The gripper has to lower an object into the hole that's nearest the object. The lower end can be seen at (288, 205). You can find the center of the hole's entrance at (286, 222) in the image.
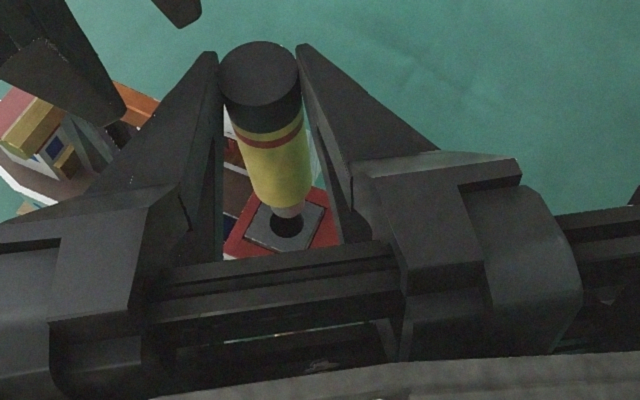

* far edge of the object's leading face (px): (287, 191)
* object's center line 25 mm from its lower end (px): (281, 175)
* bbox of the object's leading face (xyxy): [272, 191, 303, 219]
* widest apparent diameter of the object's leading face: 31 px
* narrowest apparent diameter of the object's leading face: 28 px
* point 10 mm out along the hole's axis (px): (286, 212)
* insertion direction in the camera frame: [-0.04, 0.46, 0.89]
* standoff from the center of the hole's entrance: 13.6 mm
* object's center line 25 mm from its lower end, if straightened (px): (287, 174)
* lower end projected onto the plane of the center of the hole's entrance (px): (288, 219)
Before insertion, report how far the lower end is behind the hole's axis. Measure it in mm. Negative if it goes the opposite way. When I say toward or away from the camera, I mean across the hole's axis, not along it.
1.4
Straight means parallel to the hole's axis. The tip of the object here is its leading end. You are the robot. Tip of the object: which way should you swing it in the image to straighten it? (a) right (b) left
b
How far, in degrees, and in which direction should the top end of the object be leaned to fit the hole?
5° to the right
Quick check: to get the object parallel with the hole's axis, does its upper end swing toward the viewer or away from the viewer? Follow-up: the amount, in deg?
away, 1°
